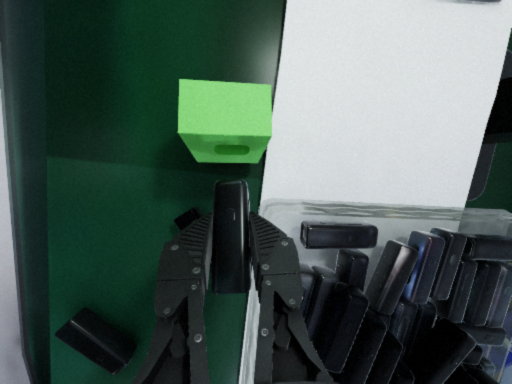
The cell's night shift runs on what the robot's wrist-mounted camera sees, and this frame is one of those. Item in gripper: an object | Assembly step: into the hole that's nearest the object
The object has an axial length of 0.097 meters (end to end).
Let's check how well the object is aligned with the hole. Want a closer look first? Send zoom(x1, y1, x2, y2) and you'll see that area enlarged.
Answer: zoom(120, 90, 350, 320)
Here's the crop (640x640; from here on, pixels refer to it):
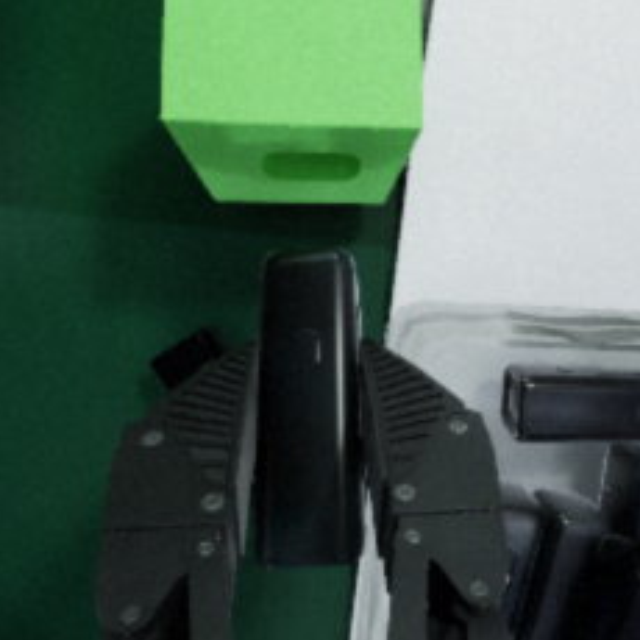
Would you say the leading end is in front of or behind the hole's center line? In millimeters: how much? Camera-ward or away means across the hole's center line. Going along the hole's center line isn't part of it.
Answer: Hard to tell from this view: probably between 8.0 mm in front and 6.0 mm behind. A closer look or another angle would help.
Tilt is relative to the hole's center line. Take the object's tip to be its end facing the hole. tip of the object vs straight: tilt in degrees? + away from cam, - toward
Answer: +15°
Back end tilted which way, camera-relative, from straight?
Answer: Toward the camera.
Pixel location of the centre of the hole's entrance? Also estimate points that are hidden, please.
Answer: [311, 167]
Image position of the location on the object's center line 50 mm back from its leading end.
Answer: [311, 403]
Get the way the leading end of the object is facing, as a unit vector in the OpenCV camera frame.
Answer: [-0.05, -0.93, 0.35]
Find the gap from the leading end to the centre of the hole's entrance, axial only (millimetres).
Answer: 34.2 mm
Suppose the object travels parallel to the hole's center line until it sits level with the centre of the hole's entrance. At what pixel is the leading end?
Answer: [311, 168]
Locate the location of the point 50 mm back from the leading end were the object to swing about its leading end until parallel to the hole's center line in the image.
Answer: [311, 404]
